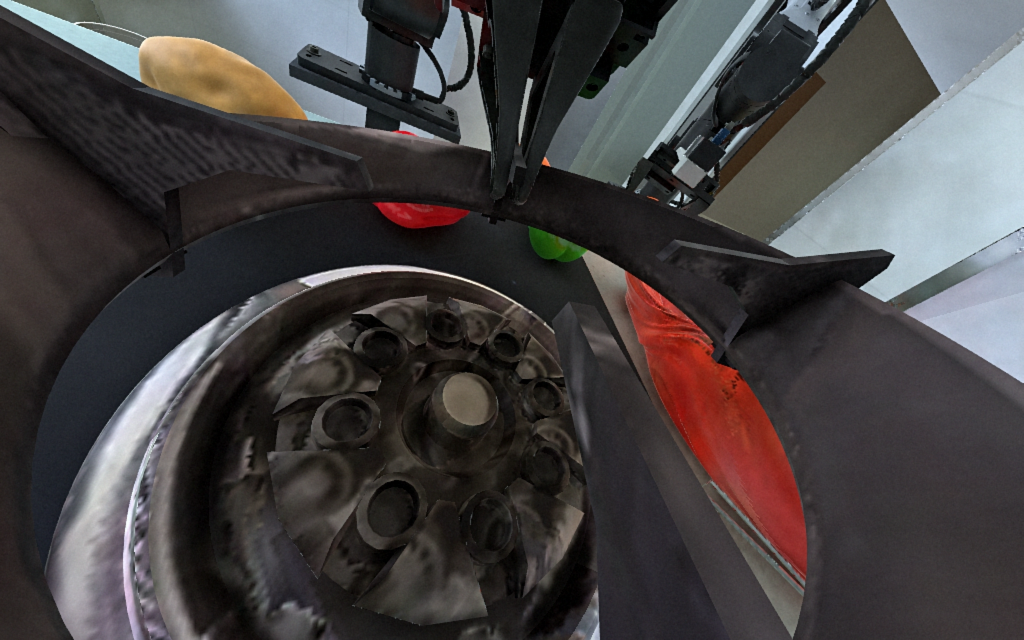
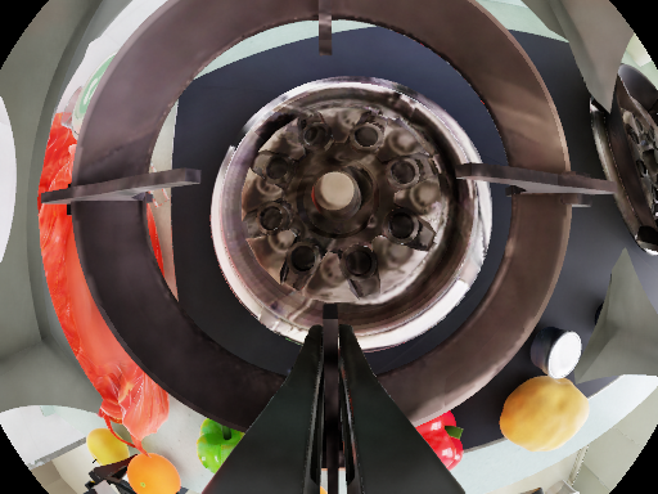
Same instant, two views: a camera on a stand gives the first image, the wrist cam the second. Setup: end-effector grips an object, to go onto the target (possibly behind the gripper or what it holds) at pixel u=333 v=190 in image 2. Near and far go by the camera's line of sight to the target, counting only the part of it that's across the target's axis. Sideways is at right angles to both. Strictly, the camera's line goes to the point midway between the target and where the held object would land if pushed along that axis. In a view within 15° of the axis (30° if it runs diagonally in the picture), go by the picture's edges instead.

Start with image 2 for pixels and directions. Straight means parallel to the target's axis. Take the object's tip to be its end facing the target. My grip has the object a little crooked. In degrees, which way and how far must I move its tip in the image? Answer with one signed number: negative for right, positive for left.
-4°
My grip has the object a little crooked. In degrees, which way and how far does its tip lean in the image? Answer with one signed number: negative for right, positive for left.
4°
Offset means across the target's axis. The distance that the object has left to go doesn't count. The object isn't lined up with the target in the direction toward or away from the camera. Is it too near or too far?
Too near
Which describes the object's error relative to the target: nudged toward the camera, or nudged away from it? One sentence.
It's nudged toward the camera.
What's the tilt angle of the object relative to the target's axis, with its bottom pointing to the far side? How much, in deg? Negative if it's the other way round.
12
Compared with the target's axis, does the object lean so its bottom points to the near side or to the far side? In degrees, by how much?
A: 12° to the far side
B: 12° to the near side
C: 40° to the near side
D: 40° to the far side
A
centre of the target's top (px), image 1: (470, 397)
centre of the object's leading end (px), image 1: (498, 328)
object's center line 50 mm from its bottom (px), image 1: (540, 201)
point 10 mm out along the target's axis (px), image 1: (478, 386)
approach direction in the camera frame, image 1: [-0.42, 0.62, 0.66]
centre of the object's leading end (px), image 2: (328, 185)
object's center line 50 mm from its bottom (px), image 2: (327, 161)
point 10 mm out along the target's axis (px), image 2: (331, 186)
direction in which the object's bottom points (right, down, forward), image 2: [0.00, -0.09, 1.00]
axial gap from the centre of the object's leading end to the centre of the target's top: 39 mm
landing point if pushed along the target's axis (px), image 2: (338, 204)
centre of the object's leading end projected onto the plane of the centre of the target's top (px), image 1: (466, 378)
